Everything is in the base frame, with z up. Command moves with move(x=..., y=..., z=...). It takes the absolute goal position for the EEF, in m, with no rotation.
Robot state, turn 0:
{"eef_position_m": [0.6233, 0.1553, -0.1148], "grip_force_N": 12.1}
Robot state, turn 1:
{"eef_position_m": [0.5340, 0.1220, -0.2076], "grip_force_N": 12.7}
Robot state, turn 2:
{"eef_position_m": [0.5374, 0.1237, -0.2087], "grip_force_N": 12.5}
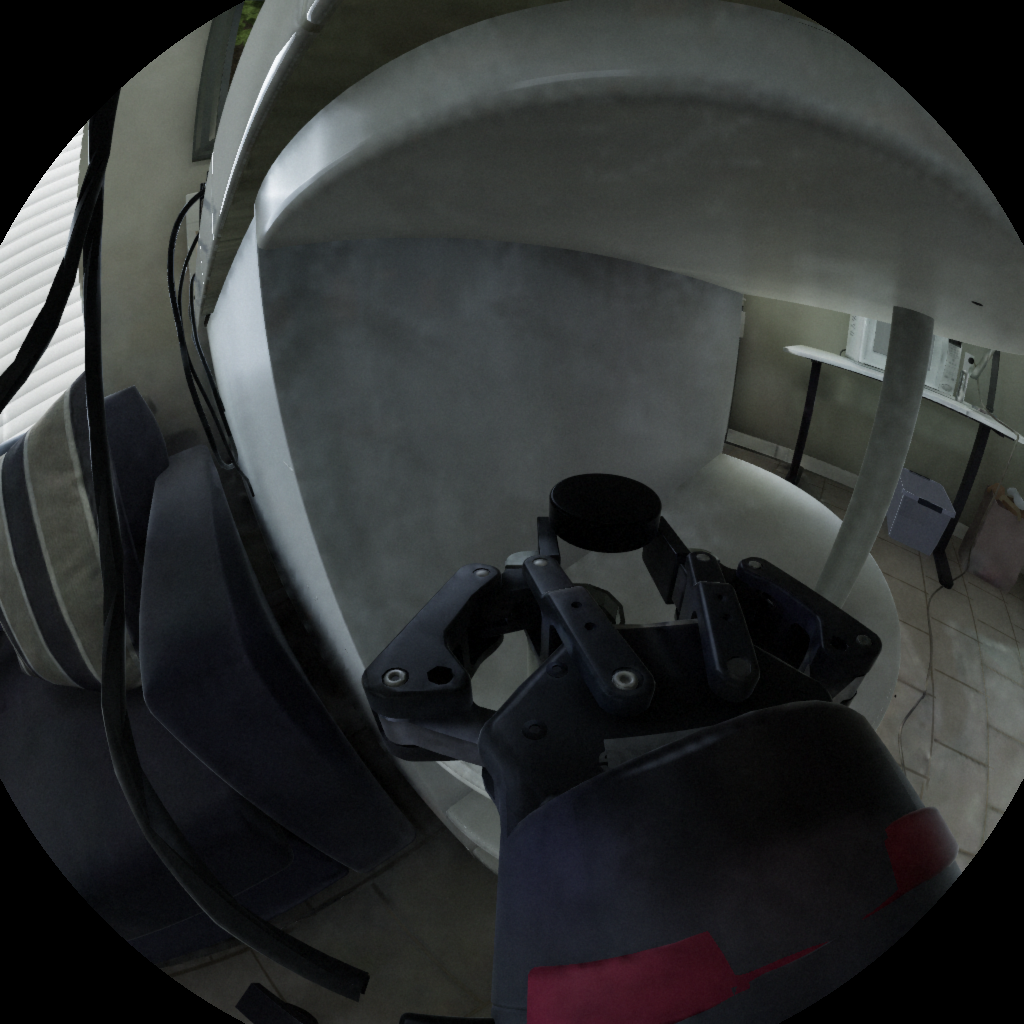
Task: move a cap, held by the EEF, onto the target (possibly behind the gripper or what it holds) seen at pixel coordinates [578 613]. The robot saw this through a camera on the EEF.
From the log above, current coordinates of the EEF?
[0.5374, 0.1237, -0.2087]
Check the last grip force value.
12.5 N
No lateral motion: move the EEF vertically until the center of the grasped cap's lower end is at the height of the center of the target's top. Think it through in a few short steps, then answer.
Now at [0.5374, 0.1237, -0.2087]
Move by [0.0000, 0.0000, -0.0319]
x: 0.5374 + 0.0000 = 0.5374
y: 0.1237 + 0.0000 = 0.1237
z: -0.2087 - 0.0319 = -0.2406
Answer: move(x=0.5374, y=0.1237, z=-0.2406)
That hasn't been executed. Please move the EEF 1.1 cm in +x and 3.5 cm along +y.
move(x=0.5484, y=0.1587, z=-0.2087)
